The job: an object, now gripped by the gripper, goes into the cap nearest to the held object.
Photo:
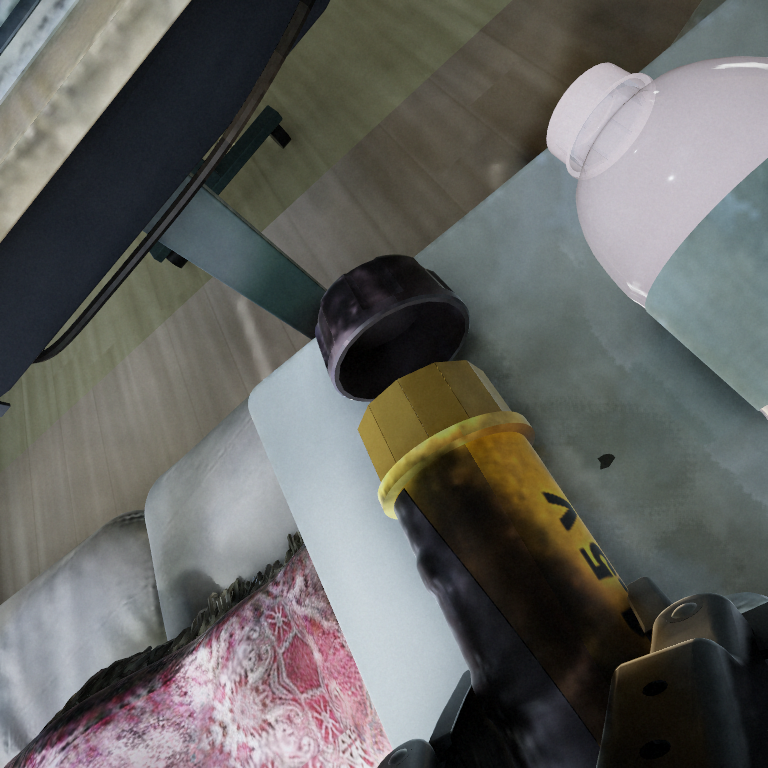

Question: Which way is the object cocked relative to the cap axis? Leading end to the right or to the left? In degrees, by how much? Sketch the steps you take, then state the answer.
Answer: Leading end at x=422, y=409
50 mm back along its center line: x=504, y=552
If it were straight, that would be at x=507, y=553
The difference has a component of 1.8 px to the left
At about 3.71 px/mm, that's 1.8 / 3.71 = 0.5 mm
Its back end leans asin(0.5 / 50) = 1° that way, so its leading end points to the right
=> right, 1 degree
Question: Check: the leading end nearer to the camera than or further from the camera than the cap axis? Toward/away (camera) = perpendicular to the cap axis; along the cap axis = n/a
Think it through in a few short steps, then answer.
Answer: Leading end at x=422, y=409, cap at x=404, y=355
Gap along the axis ≈ 18.3 mm
Pushed straight in, it lands at x=398, y=368
Its miss has a component of 8.3 px further from the camera
Scale that way ≈ 1.51 px/mm
Offset = 8.3 / 1.51 = 5.5 mm
=> further
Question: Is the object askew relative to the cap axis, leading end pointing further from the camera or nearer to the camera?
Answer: further
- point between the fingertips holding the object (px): x=576, y=664
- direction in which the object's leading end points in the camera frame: [-0.39, -0.73, 0.56]
